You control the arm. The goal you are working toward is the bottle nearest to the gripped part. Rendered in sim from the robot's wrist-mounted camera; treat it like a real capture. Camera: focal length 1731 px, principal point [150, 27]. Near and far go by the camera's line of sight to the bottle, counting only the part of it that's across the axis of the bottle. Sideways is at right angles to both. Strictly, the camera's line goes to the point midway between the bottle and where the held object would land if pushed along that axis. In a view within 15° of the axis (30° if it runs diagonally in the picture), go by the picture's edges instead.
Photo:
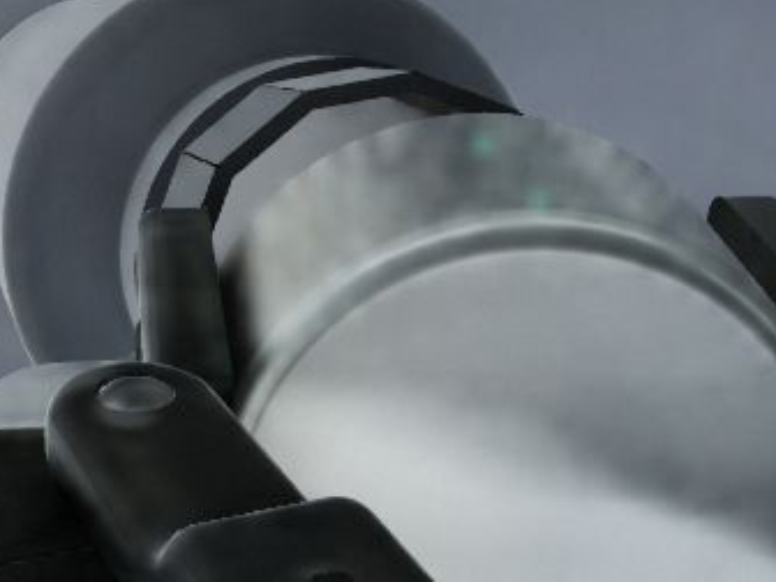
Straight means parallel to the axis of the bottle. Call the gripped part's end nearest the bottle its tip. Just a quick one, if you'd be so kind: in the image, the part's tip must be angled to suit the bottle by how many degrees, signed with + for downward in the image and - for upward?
+18°
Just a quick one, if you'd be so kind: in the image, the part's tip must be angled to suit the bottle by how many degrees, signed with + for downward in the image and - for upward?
+18°
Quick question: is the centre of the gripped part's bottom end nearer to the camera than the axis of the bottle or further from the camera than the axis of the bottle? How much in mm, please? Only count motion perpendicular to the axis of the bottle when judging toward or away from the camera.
4.8 mm further
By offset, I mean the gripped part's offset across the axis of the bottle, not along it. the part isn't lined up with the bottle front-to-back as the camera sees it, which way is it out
back, away from the camera
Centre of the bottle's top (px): [397, 293]
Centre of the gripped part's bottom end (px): [468, 372]
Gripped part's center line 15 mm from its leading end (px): [499, 456]
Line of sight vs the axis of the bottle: 18°
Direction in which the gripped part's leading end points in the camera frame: [0.00, -0.27, 0.96]
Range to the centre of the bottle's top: 17.5 cm
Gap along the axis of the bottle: 14.6 mm
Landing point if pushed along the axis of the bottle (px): [422, 344]
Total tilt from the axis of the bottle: 18°
